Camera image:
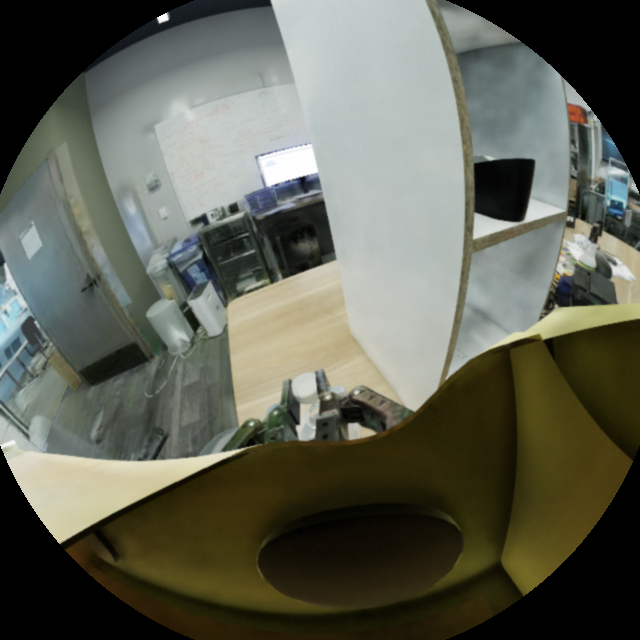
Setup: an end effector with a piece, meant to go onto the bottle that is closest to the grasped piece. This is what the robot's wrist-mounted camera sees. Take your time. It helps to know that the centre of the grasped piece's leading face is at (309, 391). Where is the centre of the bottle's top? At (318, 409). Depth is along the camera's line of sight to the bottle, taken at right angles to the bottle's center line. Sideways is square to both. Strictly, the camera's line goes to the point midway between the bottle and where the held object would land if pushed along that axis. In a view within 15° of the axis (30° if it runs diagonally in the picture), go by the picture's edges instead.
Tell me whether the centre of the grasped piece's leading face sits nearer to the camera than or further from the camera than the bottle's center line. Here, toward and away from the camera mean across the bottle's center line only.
further
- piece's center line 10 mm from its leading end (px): (305, 384)
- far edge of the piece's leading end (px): (305, 381)
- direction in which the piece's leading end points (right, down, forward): [0.31, 0.76, 0.57]
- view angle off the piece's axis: 40.7°
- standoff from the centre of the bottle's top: 24.3 mm
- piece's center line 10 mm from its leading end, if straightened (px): (306, 384)
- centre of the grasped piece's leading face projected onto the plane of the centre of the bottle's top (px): (315, 406)
